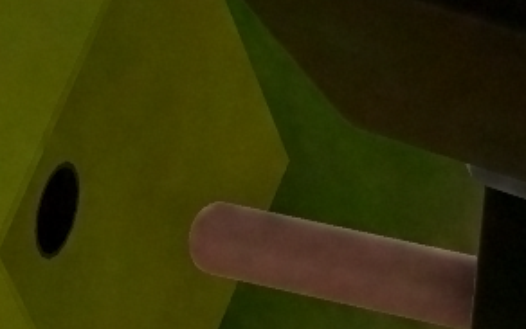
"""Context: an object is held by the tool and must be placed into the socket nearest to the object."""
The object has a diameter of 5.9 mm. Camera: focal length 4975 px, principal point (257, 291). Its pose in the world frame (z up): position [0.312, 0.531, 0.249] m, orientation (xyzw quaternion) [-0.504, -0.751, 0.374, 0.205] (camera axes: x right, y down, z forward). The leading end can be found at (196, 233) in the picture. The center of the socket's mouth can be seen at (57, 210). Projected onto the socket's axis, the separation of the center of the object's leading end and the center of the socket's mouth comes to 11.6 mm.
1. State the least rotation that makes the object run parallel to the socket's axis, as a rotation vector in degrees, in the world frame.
[-1, 0, 0]
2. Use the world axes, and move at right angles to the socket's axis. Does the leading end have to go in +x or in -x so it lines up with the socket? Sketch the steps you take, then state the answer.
Move down in the image ≈ 0.7 mm, along [0.67, 0.00, -0.74]
Move away from the camera ≈ -1.8 mm, along [-0.74, 0.00, -0.67]
x: 0.7 × 0.67 + -1.8 × -0.74 = 1.8 mm
Answer: +x
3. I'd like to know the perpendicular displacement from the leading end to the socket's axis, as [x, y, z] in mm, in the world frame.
[1.8, 0.0, 0.7]
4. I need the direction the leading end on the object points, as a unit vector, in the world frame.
[0.00, -1.00, -0.02]
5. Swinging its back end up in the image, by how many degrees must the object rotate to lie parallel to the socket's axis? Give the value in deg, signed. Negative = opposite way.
-1
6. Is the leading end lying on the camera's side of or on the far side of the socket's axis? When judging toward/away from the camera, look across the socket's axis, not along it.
Far side
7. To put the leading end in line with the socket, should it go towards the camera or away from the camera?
Towards
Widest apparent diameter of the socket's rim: 89 px
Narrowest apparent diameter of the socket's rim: 35 px
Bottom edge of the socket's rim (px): (47, 254)
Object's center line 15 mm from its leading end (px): (365, 270)
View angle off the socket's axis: 67°
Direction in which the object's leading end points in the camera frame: [-0.91, -0.20, 0.37]
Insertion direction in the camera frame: [-0.91, -0.21, 0.35]
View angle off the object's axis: 68°
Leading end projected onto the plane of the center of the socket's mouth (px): (68, 204)
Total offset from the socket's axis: 2.0 mm
